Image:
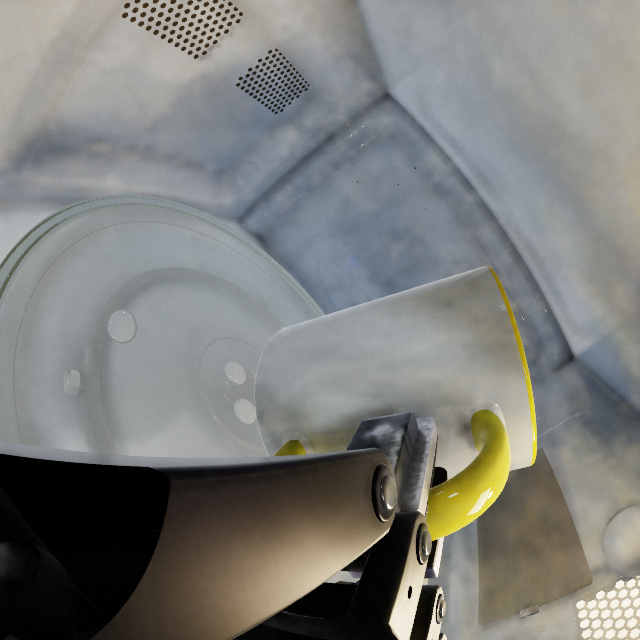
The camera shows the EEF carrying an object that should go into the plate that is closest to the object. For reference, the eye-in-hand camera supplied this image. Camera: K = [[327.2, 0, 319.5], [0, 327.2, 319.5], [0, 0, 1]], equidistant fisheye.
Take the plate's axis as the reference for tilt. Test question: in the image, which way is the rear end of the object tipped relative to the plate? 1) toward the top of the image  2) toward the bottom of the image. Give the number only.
2

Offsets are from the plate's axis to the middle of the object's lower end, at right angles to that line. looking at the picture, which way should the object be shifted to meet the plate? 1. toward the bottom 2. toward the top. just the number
2
